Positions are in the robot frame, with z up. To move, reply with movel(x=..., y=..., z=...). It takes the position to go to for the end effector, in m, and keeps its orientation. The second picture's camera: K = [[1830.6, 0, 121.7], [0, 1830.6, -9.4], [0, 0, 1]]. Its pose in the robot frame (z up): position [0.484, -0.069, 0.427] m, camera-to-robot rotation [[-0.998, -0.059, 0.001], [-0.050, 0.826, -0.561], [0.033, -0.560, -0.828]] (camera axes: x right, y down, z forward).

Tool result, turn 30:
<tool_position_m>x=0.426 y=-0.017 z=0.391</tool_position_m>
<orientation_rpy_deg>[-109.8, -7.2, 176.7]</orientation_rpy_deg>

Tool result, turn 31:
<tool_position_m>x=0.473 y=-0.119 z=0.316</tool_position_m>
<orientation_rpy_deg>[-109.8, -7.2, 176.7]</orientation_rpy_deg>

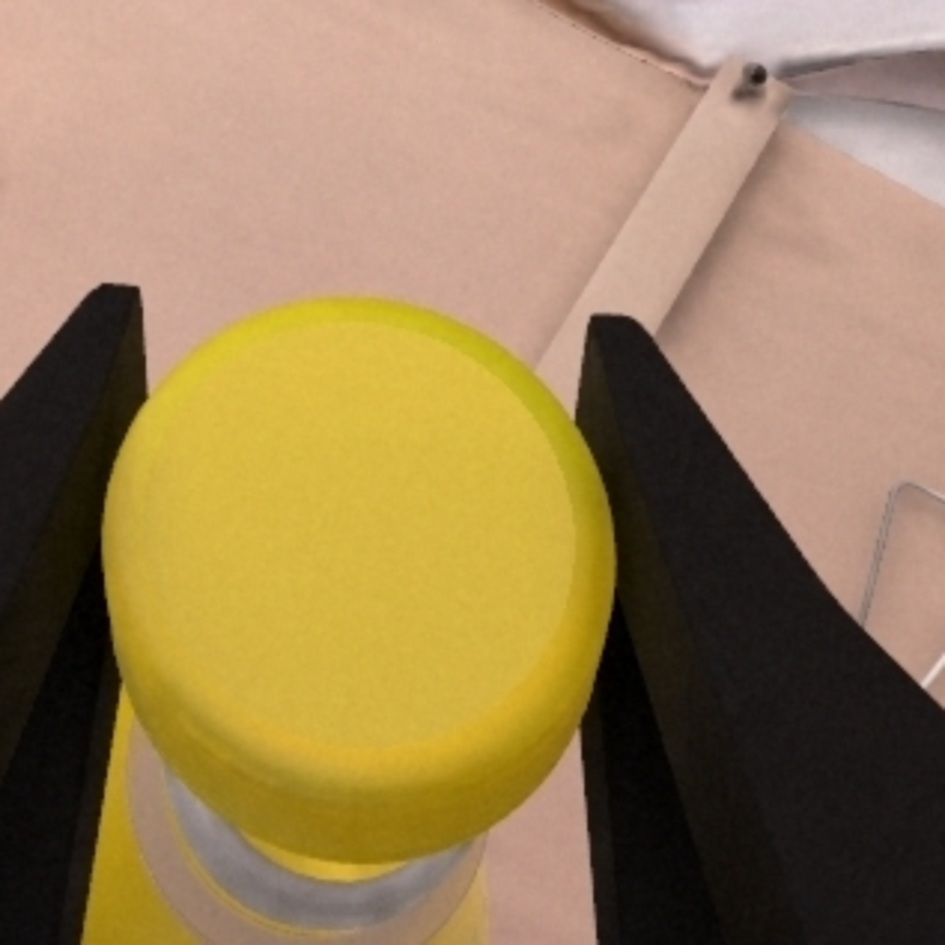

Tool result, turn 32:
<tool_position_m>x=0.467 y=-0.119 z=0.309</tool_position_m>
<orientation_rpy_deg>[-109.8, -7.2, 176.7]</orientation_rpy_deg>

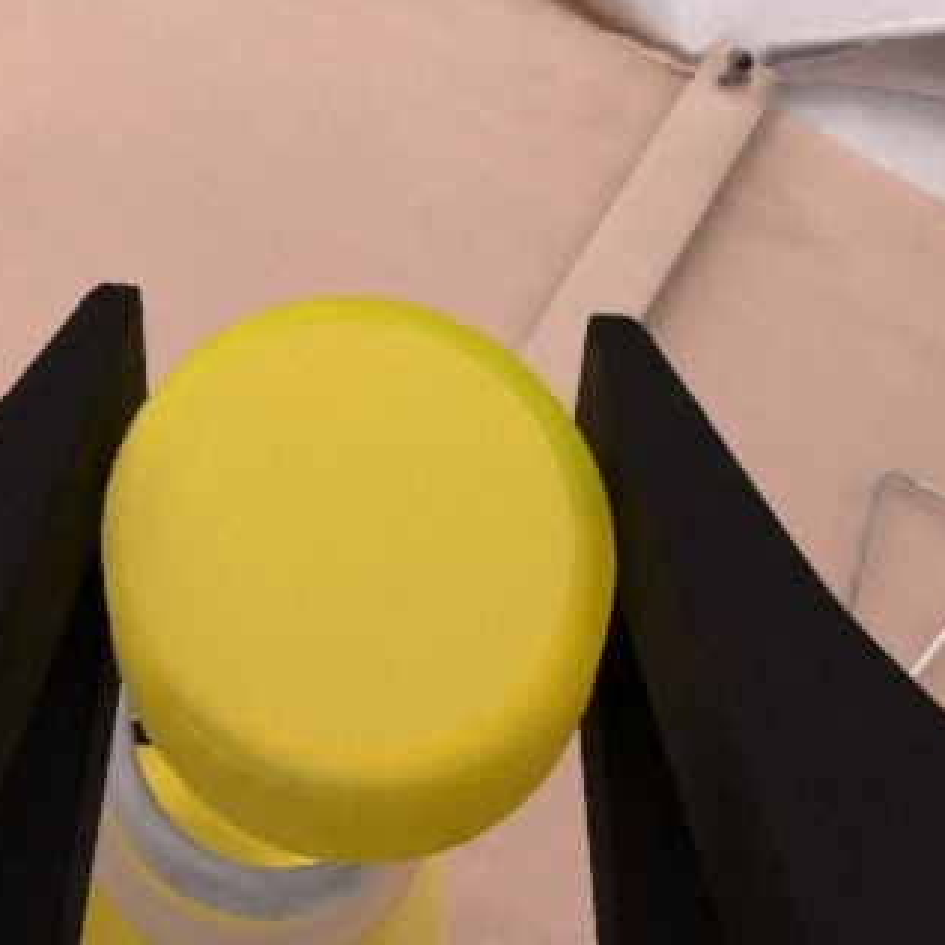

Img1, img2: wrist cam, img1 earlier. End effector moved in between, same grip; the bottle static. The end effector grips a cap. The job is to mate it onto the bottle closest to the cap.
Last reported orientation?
[-109.8, -7.2, 176.7]

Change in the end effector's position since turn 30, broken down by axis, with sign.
x=0.041 y=-0.102 z=-0.082

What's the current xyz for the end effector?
x=0.467 y=-0.119 z=0.309
